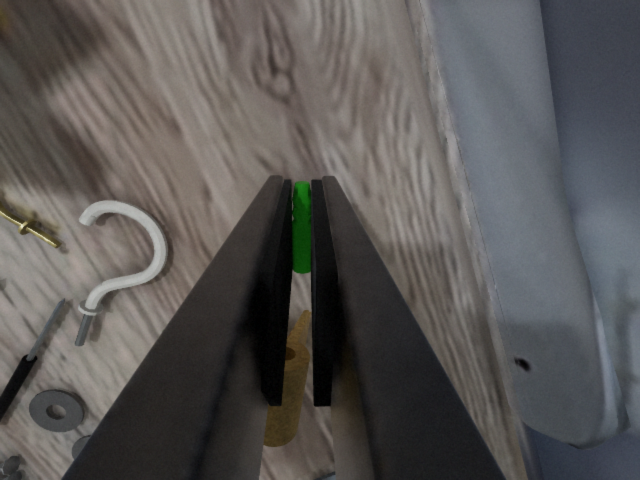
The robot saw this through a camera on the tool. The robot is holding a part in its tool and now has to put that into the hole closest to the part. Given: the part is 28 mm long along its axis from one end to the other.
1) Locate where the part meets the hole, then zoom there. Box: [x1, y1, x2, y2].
[160, 150, 440, 430]
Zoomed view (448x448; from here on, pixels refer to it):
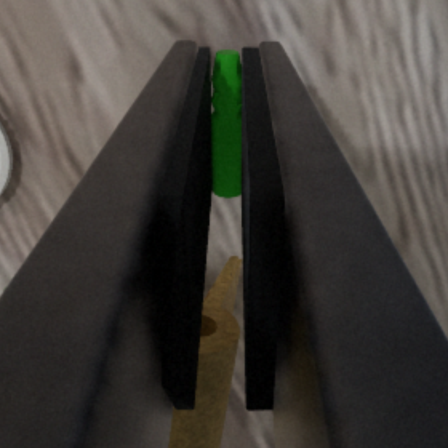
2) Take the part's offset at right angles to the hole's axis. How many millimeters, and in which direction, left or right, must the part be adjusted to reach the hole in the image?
1.6 mm, left
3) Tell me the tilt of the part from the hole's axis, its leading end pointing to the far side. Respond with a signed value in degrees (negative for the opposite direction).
+10
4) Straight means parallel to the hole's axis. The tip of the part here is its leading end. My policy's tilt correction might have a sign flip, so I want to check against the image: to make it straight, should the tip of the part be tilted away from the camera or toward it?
The tip should be tilted toward the camera.
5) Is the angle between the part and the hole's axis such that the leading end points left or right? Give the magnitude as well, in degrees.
8° right
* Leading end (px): (228,189)
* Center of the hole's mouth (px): (199,325)
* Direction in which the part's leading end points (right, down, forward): [-0.02, 0.91, 0.41]
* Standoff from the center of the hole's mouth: 32.0 mm
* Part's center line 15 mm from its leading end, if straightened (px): (239,117)
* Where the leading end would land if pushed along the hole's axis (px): (207,326)
